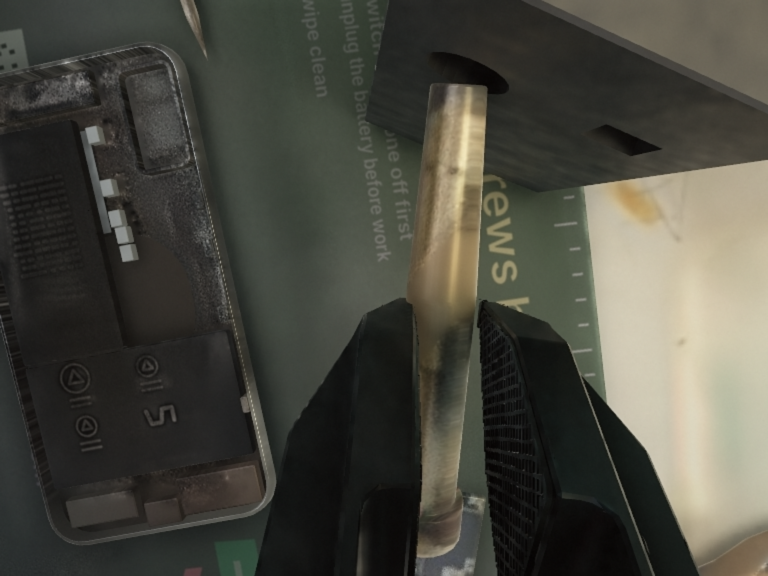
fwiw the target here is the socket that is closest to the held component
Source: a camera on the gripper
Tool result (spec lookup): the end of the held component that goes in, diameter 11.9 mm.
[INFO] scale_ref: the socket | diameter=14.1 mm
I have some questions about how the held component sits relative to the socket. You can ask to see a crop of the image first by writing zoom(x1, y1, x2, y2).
zoom(250, 0, 620, 370)
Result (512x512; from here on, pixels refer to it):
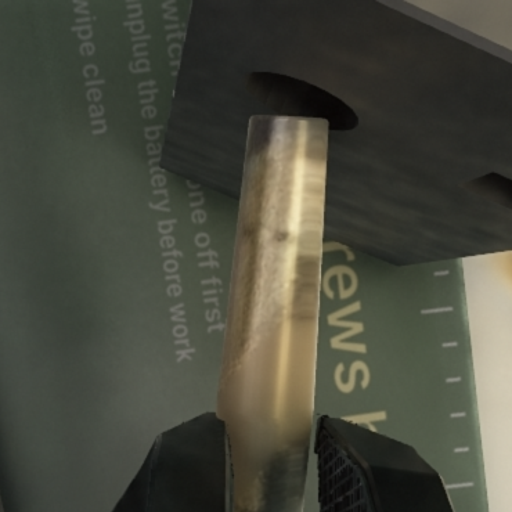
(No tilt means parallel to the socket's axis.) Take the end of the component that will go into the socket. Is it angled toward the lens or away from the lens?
Toward the lens
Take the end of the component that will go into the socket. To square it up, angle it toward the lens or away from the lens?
Away from the lens
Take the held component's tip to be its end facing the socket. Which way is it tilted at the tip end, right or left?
left
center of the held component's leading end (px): [289, 117]
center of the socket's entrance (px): [300, 102]
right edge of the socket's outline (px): [357, 125]
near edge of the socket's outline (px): [308, 82]
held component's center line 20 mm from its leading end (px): [274, 289]
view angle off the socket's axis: 73°
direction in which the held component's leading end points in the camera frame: [0.05, -0.95, -0.32]
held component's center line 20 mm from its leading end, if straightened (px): [224, 280]
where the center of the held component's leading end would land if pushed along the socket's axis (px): [295, 100]
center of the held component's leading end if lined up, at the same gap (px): [293, 119]
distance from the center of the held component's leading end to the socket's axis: 0.6 mm
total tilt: 23°
